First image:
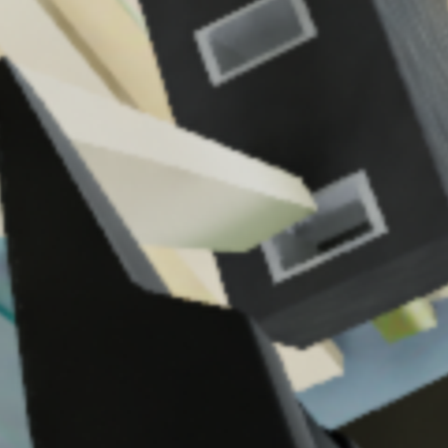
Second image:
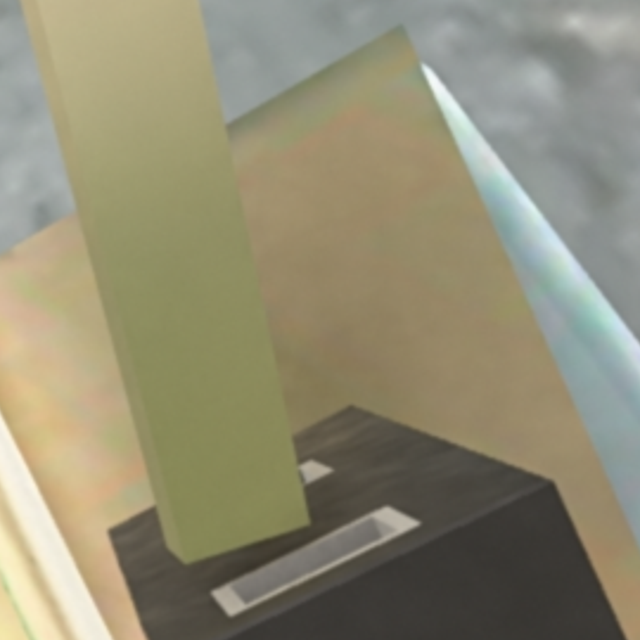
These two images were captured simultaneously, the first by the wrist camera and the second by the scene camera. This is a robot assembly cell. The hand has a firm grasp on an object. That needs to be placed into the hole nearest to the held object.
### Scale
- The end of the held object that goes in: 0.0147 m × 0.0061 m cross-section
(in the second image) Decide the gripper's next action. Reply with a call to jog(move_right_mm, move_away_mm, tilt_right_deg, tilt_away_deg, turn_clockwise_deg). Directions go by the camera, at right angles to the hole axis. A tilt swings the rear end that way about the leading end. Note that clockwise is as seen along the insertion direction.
jog(5.9, -3.0, -12, 12, 7)
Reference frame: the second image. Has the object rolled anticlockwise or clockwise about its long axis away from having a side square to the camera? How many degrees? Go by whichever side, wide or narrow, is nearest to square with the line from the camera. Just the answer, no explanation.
15° anticlockwise
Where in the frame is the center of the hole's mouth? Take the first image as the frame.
(319, 226)
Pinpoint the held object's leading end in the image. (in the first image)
(272, 215)
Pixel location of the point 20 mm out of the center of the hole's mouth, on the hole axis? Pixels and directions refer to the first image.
(271, 204)
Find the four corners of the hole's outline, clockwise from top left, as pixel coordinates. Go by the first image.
(265, 222), (356, 179), (374, 230), (281, 273)
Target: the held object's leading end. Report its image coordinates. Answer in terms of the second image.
(238, 539)
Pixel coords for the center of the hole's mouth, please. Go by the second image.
(310, 559)
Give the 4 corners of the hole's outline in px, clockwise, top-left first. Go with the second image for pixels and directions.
(229, 586), (374, 515), (398, 530), (243, 606)
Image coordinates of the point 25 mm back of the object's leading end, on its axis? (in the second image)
(188, 333)
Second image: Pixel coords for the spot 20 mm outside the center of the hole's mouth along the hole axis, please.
(230, 400)
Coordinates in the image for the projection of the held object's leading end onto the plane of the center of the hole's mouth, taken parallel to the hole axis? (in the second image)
(256, 575)
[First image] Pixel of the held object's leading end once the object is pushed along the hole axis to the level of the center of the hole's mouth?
(283, 220)
